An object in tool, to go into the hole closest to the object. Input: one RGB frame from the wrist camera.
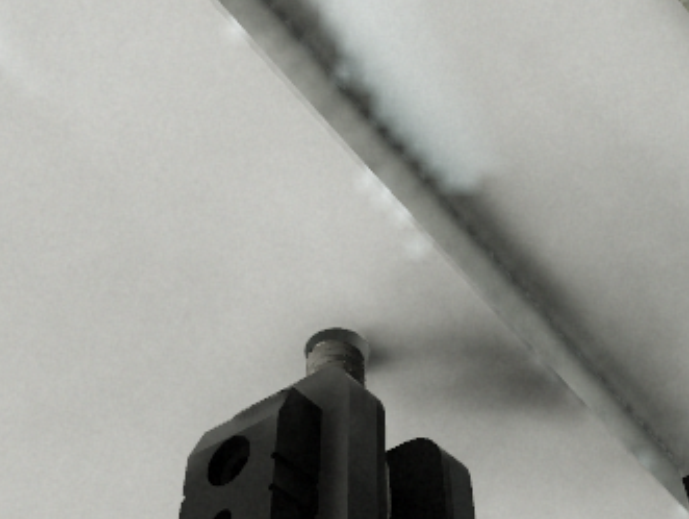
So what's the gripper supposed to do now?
It's lined up and straight, so slide it straight in.
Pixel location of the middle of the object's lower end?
[335, 359]
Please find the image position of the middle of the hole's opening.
[337, 352]
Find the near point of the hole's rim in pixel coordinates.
[337, 328]
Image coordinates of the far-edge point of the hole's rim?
[336, 375]
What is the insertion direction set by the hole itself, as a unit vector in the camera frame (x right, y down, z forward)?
[-0.06, -0.48, 0.87]
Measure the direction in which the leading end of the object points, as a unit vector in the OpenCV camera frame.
[-0.08, -0.51, 0.86]
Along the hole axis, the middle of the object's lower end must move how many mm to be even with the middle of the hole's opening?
1 mm
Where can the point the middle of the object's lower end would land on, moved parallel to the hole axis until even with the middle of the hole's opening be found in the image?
[335, 352]
